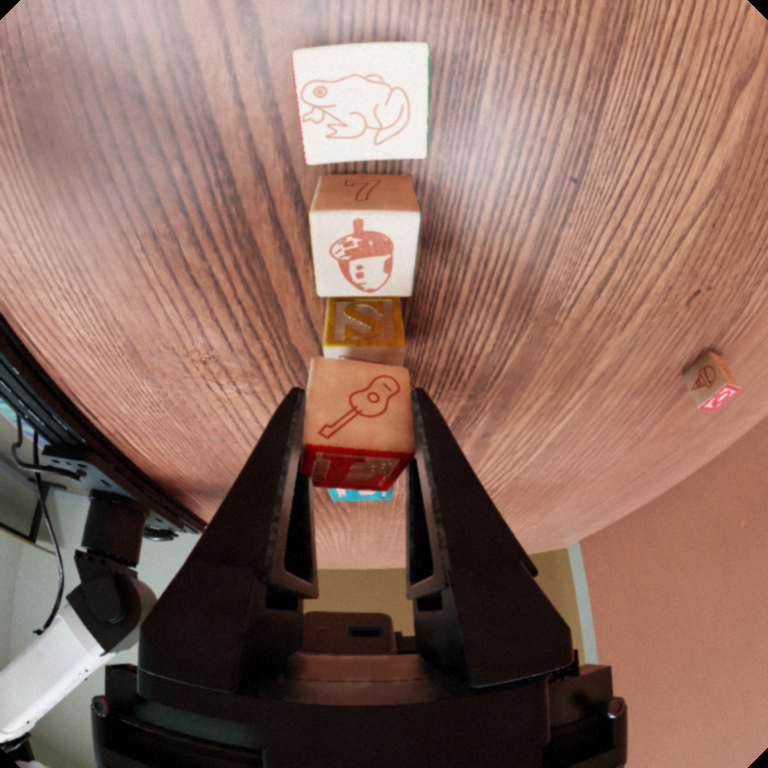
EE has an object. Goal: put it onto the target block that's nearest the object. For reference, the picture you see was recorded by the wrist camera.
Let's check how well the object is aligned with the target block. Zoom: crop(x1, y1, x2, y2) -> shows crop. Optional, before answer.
crop(200, 210, 480, 490)
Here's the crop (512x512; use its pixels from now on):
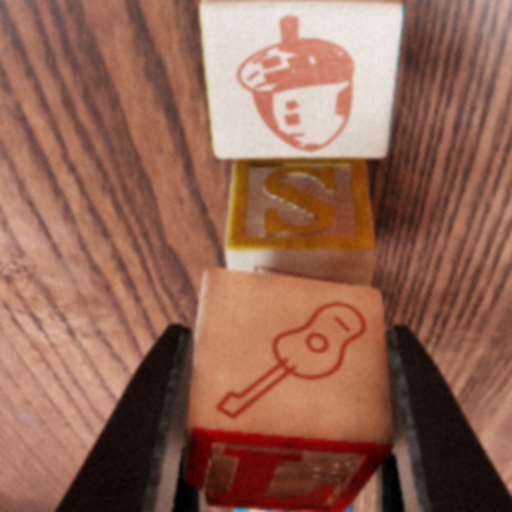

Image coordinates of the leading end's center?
(279, 327)

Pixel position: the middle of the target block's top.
(300, 297)

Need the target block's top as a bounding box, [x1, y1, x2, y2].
[223, 249, 376, 339]

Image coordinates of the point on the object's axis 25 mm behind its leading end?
(278, 452)

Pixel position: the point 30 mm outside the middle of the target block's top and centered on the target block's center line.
(302, 424)

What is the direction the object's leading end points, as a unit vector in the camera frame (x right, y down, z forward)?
[-0.04, -0.80, 0.60]

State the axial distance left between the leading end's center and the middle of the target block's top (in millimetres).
17.0 mm

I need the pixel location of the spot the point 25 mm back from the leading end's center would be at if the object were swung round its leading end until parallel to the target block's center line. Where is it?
(278, 453)

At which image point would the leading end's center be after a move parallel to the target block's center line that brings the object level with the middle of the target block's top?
(280, 257)

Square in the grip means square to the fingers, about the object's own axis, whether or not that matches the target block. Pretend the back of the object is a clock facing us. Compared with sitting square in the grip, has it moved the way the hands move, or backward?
It has moved the way the hands move, 12°.

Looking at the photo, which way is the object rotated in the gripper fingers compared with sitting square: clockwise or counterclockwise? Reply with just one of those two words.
clockwise

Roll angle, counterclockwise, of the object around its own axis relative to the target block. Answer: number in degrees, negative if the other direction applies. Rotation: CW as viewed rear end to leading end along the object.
-12

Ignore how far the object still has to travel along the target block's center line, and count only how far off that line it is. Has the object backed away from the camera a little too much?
No

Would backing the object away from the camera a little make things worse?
No

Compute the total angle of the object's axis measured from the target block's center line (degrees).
0°
